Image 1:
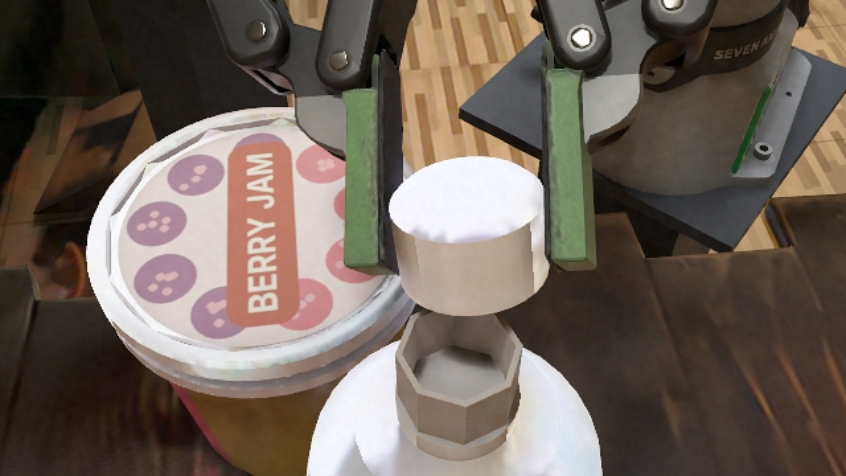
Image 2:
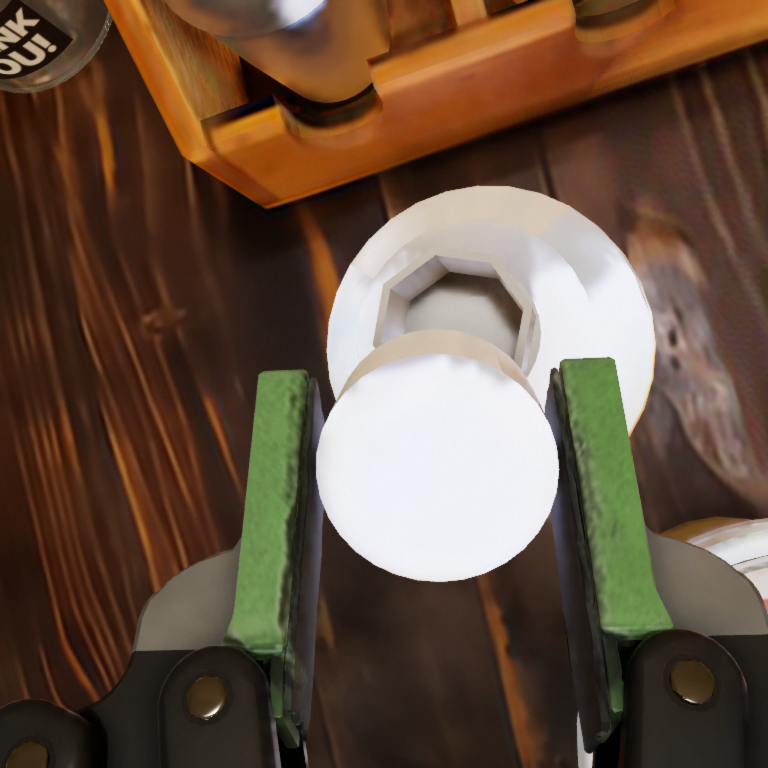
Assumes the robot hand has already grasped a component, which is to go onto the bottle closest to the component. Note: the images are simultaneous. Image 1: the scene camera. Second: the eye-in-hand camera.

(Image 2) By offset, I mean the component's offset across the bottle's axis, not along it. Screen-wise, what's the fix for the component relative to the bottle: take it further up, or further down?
Take it further up on the screen.
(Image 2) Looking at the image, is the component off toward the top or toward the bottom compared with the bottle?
It's off toward the bottom of the image.
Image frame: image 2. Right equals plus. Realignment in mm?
1.3 mm
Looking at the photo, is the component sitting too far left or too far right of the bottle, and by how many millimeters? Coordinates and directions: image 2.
Too far left, 1.3 mm
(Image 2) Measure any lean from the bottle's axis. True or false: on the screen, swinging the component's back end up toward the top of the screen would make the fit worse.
False
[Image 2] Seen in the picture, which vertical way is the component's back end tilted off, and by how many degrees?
Down, 15.4°
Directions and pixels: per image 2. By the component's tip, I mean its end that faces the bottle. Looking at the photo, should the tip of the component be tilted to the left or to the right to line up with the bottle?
To the right.
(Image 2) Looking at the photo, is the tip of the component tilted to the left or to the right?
To the left.
